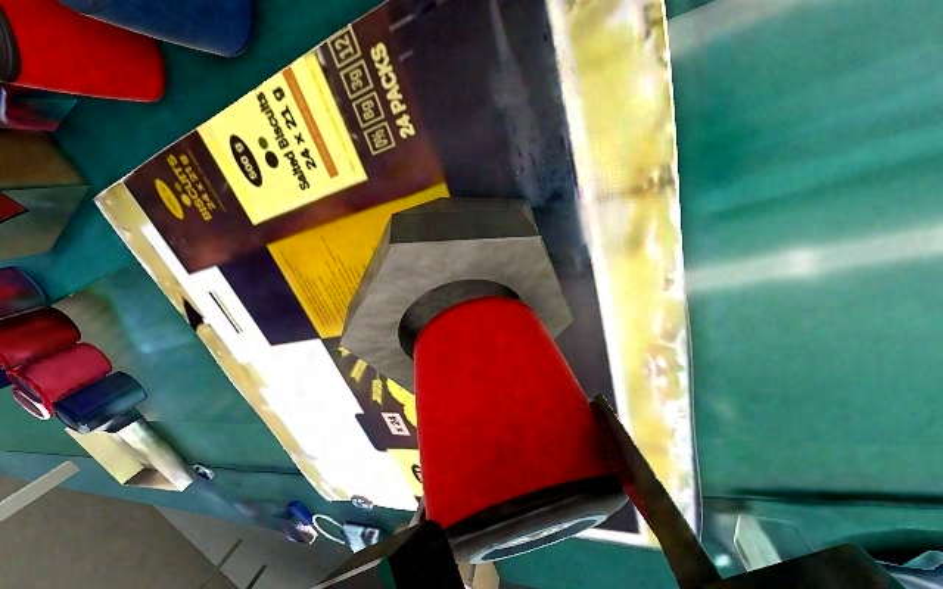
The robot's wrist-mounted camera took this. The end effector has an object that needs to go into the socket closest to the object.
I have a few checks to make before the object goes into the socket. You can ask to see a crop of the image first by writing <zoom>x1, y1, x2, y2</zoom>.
<zoom>310, 70, 770, 530</zoom>
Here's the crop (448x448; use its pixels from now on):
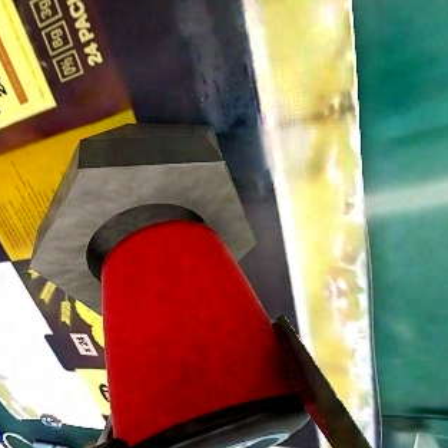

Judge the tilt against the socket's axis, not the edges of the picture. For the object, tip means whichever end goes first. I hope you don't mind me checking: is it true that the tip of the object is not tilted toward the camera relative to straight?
No

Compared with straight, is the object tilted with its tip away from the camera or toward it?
It's tilted with its tip toward the camera.

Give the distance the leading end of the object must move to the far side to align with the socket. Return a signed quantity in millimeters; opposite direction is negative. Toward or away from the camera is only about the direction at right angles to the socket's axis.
-1.1

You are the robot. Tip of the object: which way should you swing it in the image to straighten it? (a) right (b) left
a

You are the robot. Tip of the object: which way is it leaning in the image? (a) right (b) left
b
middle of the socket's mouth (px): [151, 254]
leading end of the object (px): [164, 265]
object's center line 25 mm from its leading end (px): [175, 302]
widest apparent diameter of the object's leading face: 126 px
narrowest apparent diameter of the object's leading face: 77 px
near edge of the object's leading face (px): [154, 221]
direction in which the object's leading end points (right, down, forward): [-0.22, -0.65, 0.73]
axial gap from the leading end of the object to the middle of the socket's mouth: 10.0 mm
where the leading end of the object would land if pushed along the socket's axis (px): [161, 253]
